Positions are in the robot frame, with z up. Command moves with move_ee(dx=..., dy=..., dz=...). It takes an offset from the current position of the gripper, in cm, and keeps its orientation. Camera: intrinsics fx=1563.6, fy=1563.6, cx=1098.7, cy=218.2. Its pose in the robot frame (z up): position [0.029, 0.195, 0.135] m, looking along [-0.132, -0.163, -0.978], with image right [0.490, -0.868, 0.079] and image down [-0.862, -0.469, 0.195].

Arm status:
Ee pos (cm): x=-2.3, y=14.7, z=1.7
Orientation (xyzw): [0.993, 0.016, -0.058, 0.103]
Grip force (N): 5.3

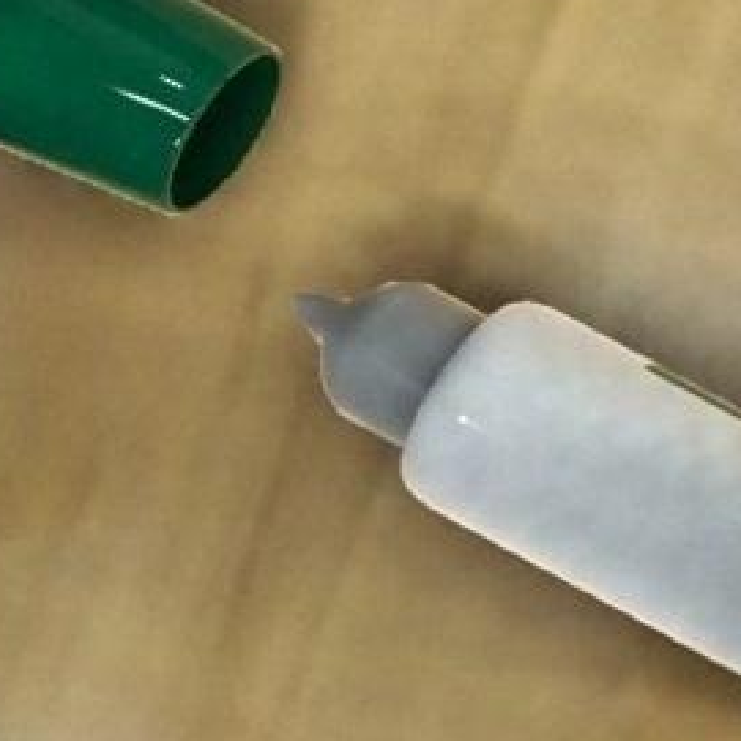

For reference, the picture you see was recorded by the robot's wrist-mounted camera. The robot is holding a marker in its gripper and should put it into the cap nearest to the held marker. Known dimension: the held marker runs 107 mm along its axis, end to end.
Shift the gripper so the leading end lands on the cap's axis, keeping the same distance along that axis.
move_ee(dx=0.9, dy=0.0, dz=-0.1)
